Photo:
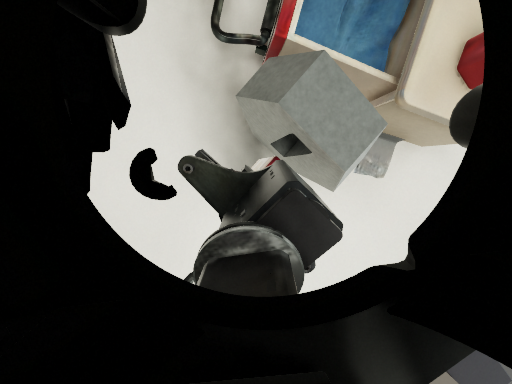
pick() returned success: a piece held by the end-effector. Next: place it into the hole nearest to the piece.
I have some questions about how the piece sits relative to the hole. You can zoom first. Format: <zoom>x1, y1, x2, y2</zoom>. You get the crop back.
<zoom>240, 110, 340, 210</zoom>
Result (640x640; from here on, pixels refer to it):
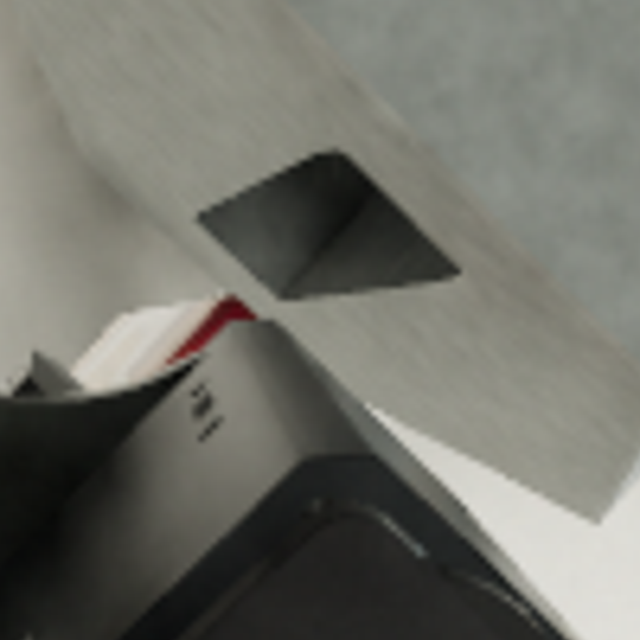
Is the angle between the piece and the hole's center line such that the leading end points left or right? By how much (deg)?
0 deg
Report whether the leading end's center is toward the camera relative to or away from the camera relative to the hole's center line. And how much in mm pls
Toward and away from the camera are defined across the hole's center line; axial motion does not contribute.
Hard to tell from this view: probably between 2 mm toward and 13 mm away. I'd look again from closer, or from another side.
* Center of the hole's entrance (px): (302, 241)
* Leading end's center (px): (209, 339)
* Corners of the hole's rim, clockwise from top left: (191, 217), (335, 142), (469, 277), (282, 304)
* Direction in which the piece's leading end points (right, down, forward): [0.67, -0.75, 0.01]
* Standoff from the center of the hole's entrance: 19 mm
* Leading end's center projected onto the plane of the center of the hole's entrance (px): (293, 243)
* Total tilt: 1 deg
